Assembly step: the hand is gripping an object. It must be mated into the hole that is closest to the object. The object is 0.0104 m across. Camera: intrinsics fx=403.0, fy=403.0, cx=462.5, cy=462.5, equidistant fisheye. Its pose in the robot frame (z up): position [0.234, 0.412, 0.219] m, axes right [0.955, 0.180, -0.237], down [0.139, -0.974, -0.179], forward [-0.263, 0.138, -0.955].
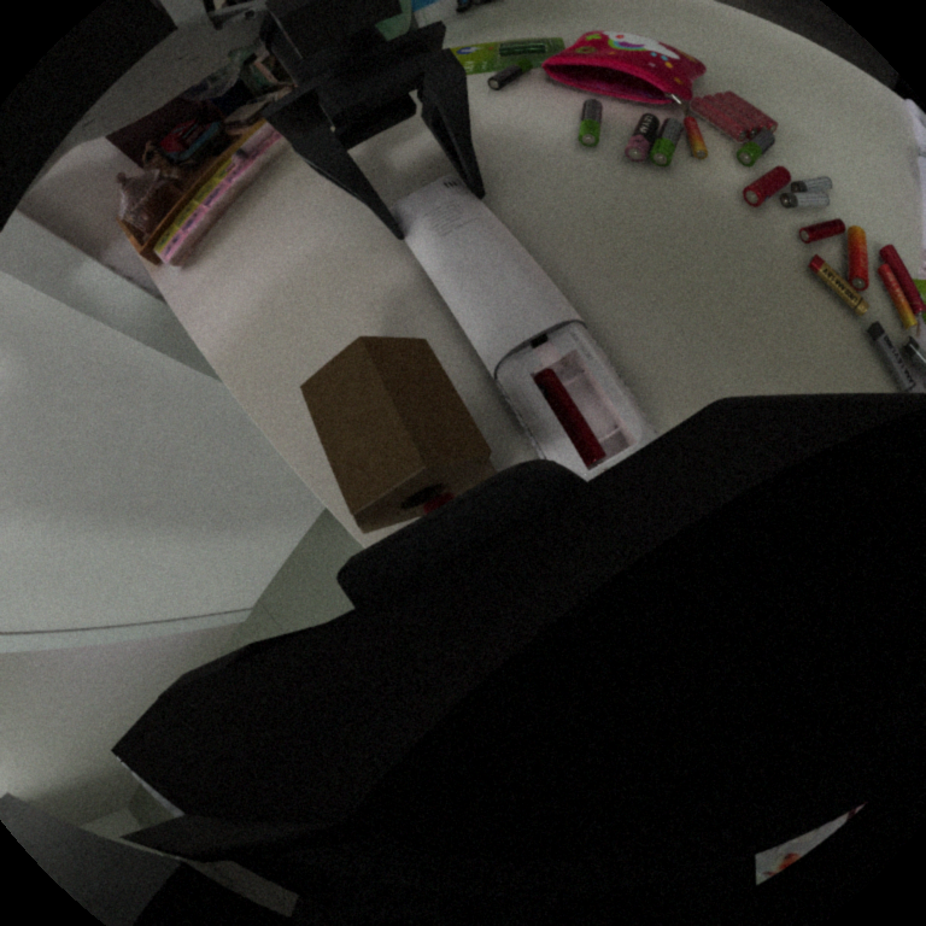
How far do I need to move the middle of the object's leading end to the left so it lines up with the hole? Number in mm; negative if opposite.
3
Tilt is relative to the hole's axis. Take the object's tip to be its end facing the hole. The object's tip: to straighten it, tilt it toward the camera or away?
Toward, by 4°.
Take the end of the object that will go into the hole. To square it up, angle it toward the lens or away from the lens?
Toward the lens
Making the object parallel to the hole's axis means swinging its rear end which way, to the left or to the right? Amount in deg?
0 degrees
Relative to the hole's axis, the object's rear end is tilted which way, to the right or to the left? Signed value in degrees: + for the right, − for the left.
0
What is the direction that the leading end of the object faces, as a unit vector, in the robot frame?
[-0.64, 0.76, -0.07]
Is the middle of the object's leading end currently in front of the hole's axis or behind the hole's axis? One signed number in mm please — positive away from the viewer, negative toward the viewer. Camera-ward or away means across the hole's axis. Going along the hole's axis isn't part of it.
-2
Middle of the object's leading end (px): (437, 500)
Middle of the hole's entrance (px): (423, 496)
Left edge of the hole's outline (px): (399, 508)
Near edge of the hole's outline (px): (419, 490)
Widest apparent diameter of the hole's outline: 52 px
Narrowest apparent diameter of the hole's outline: 13 px
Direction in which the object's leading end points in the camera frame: [-0.46, -0.82, 0.34]
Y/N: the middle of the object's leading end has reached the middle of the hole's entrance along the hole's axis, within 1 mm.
No
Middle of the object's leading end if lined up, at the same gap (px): (428, 506)
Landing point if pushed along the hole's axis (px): (432, 490)
